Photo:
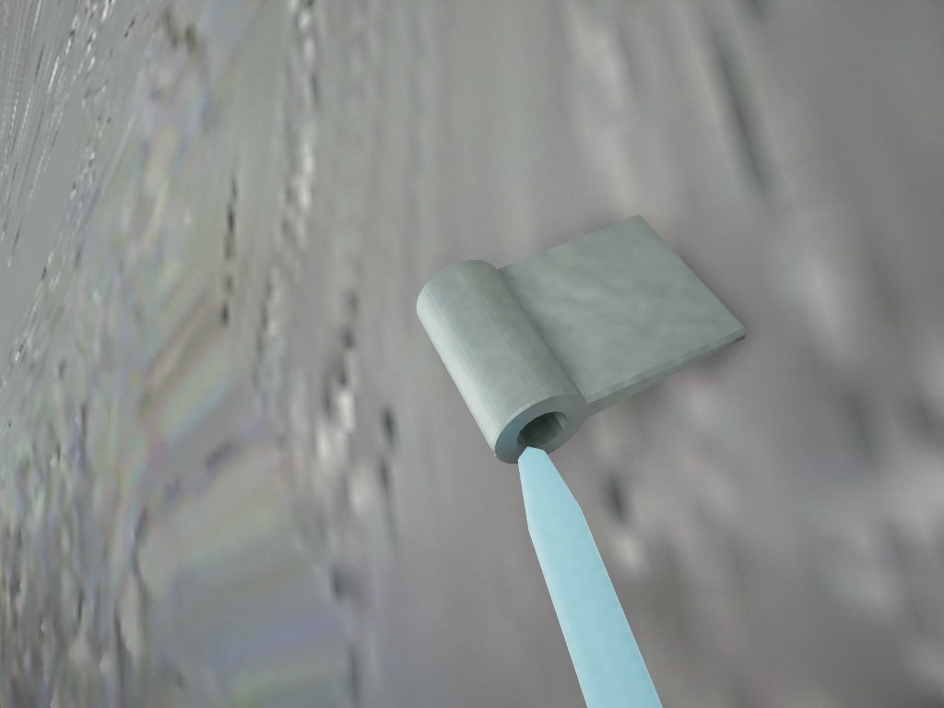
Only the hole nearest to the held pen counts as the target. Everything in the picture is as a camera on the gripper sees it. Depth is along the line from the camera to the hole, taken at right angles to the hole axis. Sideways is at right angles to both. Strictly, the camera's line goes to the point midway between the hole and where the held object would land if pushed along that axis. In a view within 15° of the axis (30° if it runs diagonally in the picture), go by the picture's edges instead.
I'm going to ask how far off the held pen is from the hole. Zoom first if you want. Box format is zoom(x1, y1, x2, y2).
zoom(420, 380, 650, 610)
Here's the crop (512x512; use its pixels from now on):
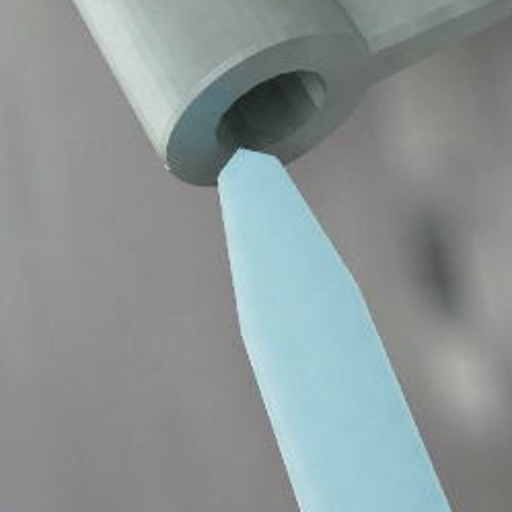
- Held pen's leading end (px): (239, 148)
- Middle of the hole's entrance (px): (271, 112)
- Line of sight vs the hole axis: 61.4°
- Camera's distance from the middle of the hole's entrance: 11.8 cm
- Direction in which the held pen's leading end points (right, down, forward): [-0.25, -0.73, 0.63]
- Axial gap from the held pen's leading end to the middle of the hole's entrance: 1.1 mm
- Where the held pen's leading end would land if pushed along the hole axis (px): (231, 135)
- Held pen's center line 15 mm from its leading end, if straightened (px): (345, 327)

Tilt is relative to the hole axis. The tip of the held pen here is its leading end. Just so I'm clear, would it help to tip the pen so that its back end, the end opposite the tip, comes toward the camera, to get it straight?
No

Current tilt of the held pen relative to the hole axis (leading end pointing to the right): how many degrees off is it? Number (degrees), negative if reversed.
+8.7

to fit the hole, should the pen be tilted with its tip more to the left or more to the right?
left
